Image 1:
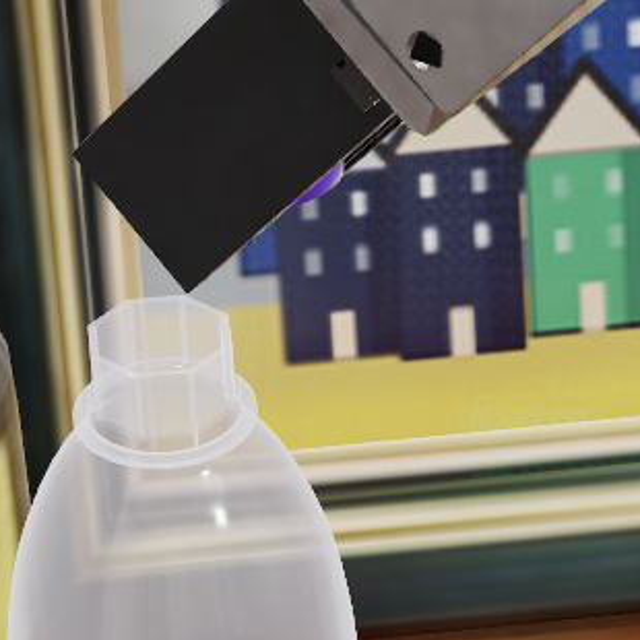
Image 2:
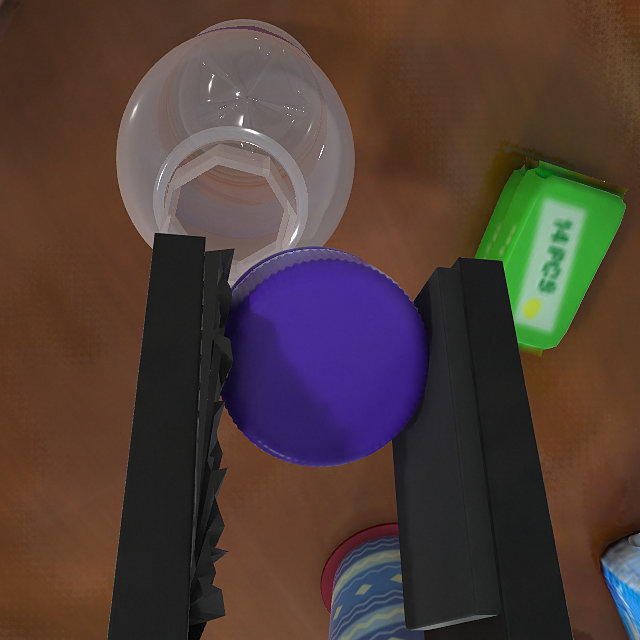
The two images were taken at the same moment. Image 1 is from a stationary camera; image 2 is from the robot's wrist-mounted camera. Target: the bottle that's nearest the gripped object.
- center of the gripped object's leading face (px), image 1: (252, 182)
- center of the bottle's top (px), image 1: (159, 335)
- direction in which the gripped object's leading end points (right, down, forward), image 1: [0.15, 0.90, 0.40]
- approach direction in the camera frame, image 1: [0.04, 0.83, 0.55]
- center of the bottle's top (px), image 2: (227, 225)
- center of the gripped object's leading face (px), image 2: (308, 340)
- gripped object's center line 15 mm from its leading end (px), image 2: (326, 366)
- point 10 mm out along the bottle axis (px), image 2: (225, 241)
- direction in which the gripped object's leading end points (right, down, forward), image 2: [-0.18, -0.21, 0.96]
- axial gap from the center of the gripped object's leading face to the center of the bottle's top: 24.5 mm
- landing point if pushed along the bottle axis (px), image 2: (300, 287)
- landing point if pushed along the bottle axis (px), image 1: (259, 309)

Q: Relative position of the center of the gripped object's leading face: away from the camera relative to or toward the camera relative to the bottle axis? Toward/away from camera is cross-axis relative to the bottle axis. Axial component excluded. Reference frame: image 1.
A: away

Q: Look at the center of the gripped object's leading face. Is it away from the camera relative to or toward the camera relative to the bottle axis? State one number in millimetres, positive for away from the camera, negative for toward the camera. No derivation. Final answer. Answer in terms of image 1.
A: 6.1

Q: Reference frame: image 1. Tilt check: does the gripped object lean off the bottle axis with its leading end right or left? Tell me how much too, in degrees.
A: right, 6°

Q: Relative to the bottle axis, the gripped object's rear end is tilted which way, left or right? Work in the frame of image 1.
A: left

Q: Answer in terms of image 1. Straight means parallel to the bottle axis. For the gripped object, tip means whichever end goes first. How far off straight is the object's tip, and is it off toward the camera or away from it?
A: 10°, toward the camera

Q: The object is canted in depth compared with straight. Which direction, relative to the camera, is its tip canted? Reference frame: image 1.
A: Toward the camera

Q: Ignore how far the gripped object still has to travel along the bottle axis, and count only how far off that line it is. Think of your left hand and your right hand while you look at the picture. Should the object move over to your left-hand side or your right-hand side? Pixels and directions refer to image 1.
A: It should move over to the left-hand side.

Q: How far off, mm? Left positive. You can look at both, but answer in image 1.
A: -16.6 mm

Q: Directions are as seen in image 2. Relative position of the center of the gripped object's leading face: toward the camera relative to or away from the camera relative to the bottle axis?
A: away

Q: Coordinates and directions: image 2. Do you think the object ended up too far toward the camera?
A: No
